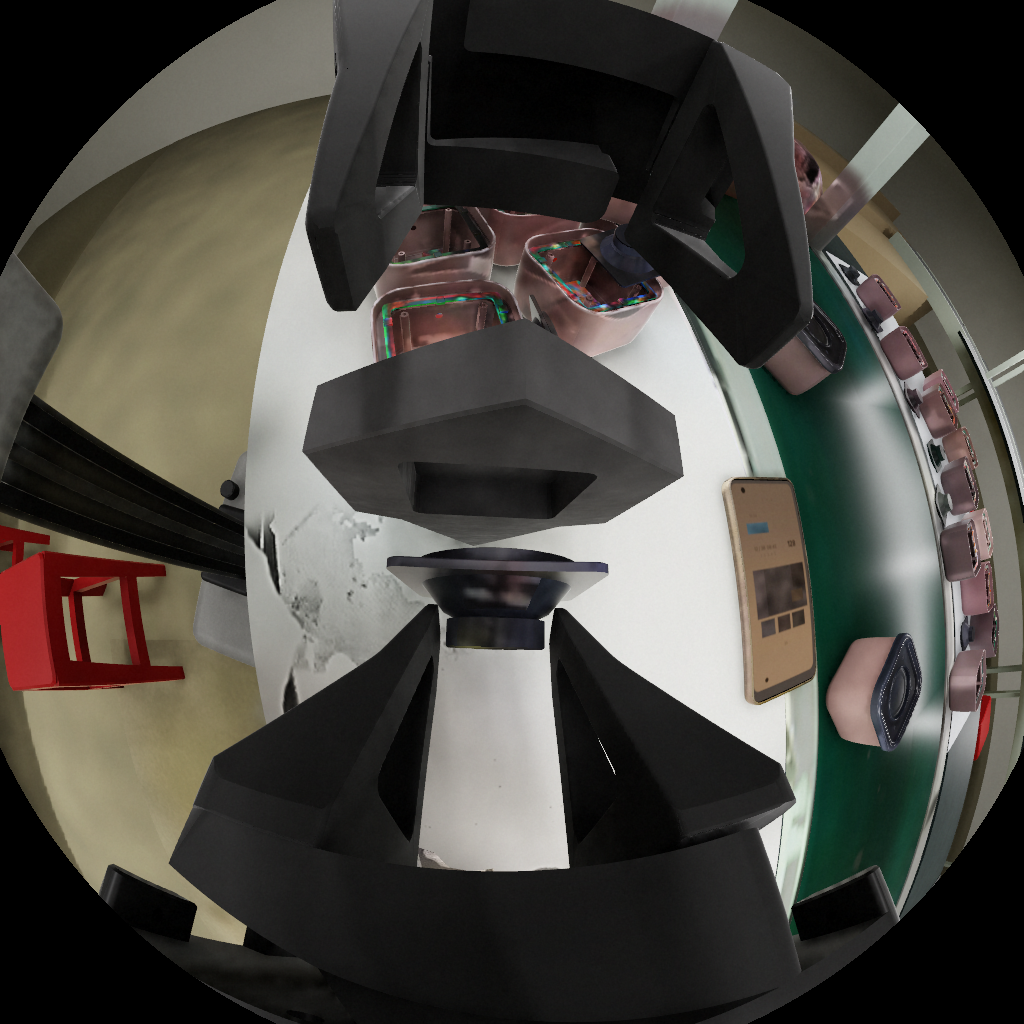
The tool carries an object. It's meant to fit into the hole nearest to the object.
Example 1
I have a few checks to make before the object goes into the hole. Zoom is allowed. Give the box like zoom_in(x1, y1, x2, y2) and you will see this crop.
zoom_in(280, 340, 680, 740)
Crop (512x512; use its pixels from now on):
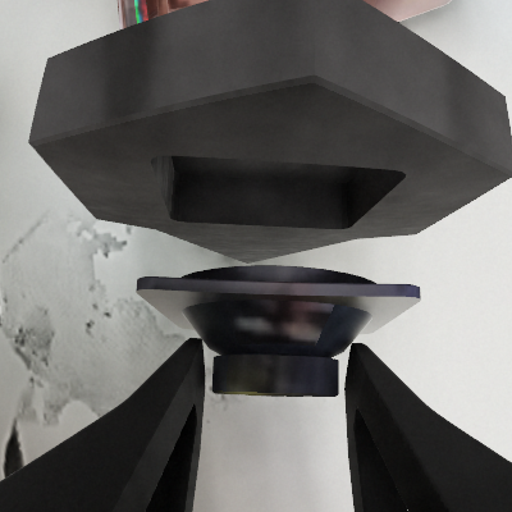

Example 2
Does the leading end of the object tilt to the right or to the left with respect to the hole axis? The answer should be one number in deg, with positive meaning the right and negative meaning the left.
1

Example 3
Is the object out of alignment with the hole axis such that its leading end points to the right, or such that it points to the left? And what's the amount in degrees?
Right, 1°

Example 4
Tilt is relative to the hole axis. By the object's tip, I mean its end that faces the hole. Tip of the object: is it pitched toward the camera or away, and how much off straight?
Away, 6°

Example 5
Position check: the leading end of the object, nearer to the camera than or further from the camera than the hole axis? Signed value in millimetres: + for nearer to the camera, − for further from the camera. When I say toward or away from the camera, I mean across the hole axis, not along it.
5.3

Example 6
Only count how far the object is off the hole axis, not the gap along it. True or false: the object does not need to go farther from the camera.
False

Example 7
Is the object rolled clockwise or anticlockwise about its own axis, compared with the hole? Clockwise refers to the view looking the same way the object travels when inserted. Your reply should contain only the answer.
Anticlockwise

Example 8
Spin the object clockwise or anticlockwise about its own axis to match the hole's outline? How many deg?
Clockwise, 6°

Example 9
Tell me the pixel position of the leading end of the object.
[277, 287]

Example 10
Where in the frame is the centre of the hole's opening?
[269, 200]

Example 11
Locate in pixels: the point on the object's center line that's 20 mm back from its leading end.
[275, 375]

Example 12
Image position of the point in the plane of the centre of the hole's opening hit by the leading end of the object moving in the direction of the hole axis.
[279, 194]

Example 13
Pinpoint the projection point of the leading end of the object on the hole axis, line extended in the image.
[267, 290]

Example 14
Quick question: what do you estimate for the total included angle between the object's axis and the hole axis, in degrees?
6°

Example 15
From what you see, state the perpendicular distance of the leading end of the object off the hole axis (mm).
5.8 mm
